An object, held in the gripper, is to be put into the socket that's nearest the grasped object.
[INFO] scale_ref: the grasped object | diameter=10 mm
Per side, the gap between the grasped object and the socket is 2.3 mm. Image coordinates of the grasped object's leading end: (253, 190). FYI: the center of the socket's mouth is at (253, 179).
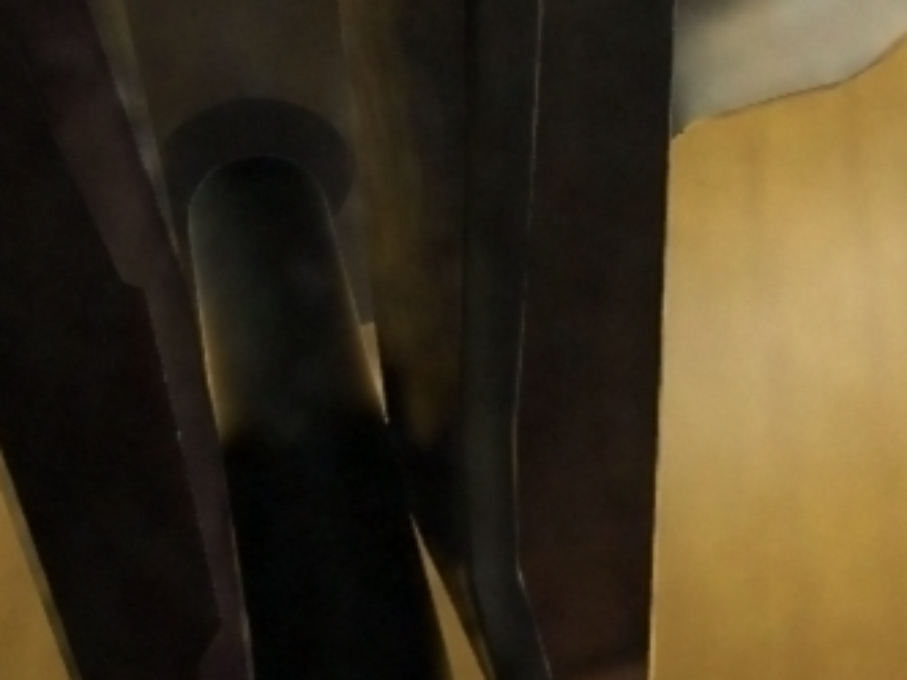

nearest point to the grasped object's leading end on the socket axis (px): (254, 183)
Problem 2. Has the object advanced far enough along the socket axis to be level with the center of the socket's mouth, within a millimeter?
yes
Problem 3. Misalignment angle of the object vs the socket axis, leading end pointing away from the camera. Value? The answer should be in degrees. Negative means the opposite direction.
-0.3
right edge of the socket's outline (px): (353, 169)
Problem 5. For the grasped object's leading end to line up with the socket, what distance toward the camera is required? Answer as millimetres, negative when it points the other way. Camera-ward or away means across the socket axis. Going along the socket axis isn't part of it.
0.7
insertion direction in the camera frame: [-0.10, -0.69, 0.72]
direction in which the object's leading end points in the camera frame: [-0.16, -0.68, 0.71]
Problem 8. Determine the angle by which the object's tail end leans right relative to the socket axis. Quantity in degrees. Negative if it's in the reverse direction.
3.4
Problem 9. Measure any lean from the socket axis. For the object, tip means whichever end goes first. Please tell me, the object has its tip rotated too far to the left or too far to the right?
Too far to the left.
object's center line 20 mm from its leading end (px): (295, 404)
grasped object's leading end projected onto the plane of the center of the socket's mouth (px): (252, 186)
